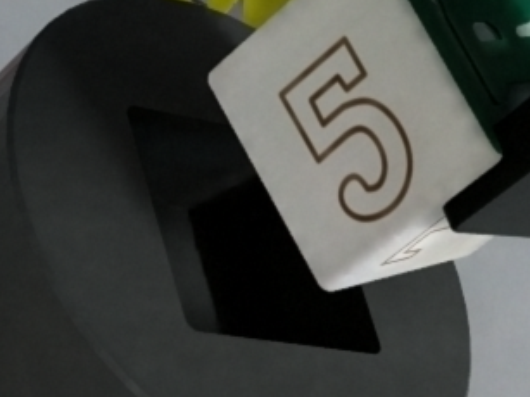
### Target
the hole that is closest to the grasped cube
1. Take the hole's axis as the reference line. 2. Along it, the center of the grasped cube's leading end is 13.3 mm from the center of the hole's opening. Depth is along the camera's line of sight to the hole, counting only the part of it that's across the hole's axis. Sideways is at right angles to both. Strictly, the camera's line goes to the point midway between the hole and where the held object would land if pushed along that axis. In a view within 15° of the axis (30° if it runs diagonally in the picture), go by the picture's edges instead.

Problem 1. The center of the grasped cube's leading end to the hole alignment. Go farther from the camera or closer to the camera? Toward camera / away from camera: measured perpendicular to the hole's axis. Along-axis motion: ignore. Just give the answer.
Closer
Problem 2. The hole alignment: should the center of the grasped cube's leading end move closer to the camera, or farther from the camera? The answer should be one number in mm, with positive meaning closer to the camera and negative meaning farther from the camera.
3
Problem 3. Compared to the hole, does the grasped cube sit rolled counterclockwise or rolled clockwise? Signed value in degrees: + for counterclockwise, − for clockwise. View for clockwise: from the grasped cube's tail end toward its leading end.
18
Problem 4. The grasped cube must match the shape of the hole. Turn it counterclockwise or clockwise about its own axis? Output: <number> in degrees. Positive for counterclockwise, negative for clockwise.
-18
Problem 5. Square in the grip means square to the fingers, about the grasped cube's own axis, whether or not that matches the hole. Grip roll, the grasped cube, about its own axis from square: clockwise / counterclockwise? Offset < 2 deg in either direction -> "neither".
Counterclockwise
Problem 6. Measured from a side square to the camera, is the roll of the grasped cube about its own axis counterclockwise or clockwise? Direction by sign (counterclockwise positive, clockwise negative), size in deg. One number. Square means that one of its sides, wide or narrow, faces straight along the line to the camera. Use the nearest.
-16
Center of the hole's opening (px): [255, 230]
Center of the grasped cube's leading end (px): [339, 168]
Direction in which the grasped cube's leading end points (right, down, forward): [-0.64, 0.51, 0.57]
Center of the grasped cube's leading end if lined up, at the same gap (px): [322, 173]
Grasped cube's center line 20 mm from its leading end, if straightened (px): [446, 78]
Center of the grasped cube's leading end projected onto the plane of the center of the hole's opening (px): [272, 225]
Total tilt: 1 deg
